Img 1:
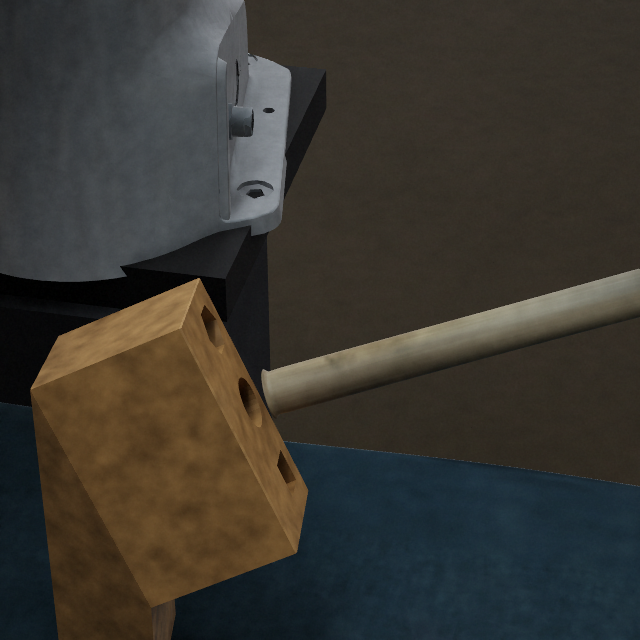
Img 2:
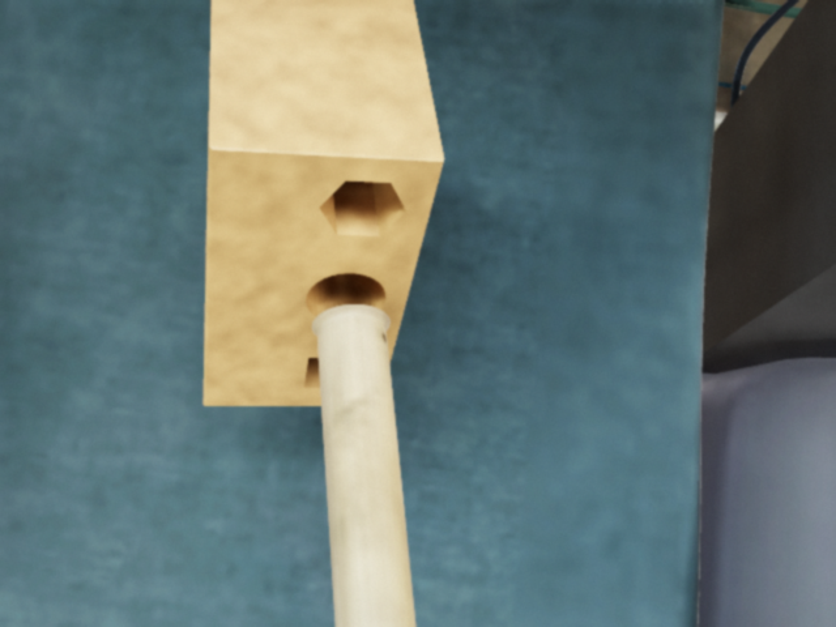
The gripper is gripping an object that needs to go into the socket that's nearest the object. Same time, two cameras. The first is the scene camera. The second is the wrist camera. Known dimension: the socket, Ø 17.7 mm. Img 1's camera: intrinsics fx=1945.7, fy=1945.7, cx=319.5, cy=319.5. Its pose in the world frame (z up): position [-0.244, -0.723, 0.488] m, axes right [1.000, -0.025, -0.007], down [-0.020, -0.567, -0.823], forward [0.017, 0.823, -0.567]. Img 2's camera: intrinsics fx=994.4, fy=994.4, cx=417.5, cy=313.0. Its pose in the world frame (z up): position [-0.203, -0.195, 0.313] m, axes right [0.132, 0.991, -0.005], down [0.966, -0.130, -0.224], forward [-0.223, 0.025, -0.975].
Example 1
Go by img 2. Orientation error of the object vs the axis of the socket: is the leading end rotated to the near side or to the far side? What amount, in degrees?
7° to the near side

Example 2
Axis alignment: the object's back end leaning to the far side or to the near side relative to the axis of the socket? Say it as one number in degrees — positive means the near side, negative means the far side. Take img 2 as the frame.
-7
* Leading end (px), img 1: (269, 394)
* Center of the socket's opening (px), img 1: (250, 402)
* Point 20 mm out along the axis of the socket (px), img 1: (304, 380)
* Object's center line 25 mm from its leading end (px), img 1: (341, 374)
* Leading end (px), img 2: (351, 324)
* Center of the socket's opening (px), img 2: (346, 299)
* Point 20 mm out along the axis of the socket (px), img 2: (353, 372)
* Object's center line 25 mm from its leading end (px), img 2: (359, 429)
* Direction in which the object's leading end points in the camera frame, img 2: [-0.10, -0.85, 0.52]
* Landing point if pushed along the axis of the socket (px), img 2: (348, 299)
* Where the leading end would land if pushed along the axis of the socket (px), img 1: (250, 401)
